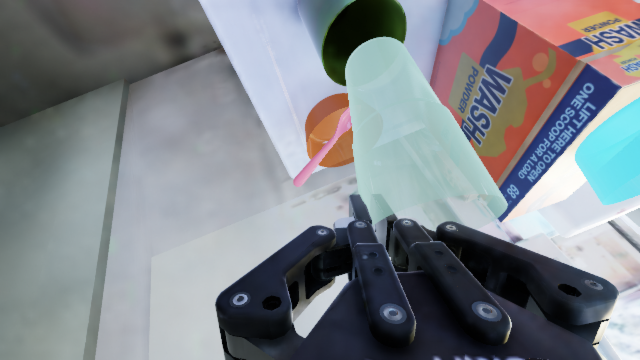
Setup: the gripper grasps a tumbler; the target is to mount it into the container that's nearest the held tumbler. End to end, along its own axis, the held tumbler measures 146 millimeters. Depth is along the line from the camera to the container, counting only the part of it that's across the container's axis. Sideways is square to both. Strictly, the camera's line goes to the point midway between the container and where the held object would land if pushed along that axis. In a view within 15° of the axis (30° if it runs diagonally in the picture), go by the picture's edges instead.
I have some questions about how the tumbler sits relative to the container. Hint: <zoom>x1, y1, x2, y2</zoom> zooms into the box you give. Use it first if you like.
<zoom>250, 0, 580, 330</zoom>
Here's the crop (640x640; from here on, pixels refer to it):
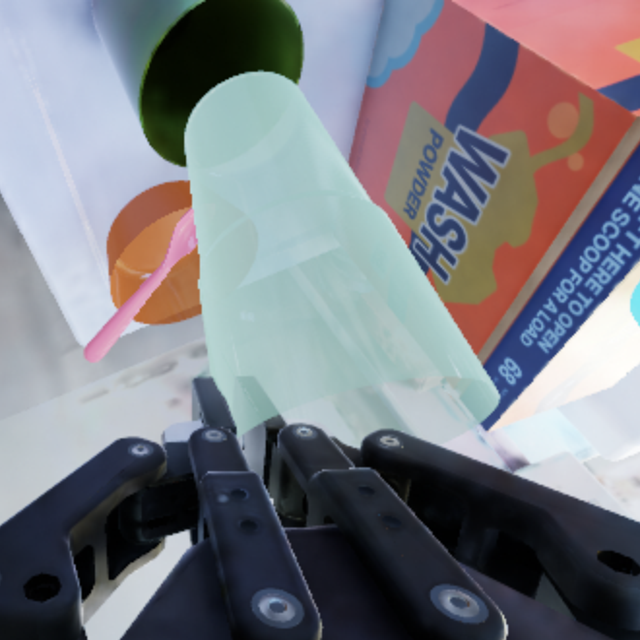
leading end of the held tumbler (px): [243, 127]
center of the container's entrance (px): [222, 88]
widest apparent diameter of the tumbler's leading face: 128 px
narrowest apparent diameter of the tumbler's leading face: 95 px
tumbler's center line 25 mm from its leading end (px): [257, 165]
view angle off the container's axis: 38°
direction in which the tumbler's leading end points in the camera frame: [-0.12, -0.85, 0.51]
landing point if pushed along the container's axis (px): [229, 111]
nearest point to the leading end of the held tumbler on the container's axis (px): [236, 104]
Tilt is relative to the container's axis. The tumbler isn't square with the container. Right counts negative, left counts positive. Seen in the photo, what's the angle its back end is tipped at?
13°
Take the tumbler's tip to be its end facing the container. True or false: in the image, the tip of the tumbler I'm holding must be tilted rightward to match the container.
False
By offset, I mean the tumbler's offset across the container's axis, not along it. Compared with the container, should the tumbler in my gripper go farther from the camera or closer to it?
It should go closer to the camera.
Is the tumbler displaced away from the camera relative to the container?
Yes
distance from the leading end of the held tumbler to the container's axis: 12.5 mm
